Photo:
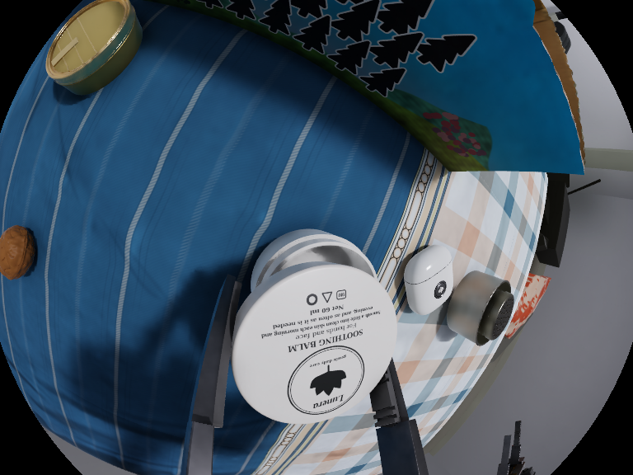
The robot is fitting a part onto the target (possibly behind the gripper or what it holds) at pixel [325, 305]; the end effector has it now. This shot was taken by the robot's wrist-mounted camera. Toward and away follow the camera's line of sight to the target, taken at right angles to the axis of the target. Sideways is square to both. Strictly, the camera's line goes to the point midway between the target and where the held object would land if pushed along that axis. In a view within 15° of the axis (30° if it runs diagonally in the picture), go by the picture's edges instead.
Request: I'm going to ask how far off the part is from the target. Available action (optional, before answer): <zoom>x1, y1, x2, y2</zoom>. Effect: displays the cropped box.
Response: <zoom>190, 200, 460, 470</zoom>
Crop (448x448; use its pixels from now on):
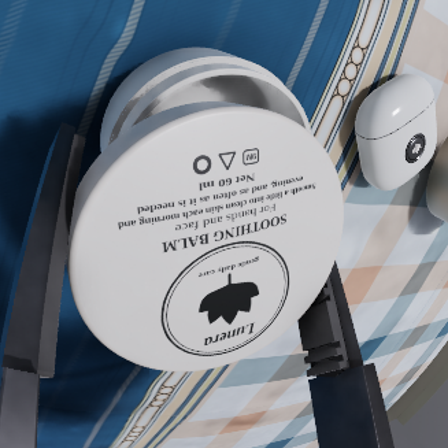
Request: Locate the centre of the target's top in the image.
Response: x=223, y=173
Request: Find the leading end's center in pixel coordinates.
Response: x=207, y=238
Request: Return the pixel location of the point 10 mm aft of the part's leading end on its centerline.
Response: x=225, y=255
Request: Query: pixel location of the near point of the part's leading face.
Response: x=122, y=132
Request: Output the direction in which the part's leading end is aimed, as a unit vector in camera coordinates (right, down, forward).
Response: [-0.41, 0.01, 0.91]
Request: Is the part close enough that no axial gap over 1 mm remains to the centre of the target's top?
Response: No
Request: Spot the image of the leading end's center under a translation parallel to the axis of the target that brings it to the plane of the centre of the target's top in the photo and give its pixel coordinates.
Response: x=182, y=197
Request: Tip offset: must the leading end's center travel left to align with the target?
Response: No
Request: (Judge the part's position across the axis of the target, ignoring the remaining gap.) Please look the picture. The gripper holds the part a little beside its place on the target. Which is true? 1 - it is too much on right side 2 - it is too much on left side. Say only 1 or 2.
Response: 2
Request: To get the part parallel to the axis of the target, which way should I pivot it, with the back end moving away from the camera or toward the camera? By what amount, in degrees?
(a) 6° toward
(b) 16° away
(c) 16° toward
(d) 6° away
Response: d
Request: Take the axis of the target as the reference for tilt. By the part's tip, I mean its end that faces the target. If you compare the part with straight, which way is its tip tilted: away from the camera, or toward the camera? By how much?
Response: Away from the camera, 6 degrees
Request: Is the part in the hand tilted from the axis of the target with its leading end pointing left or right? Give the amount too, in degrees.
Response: Left, 9°
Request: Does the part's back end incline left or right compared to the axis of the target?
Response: Right
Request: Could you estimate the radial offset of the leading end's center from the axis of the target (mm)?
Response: 14 mm
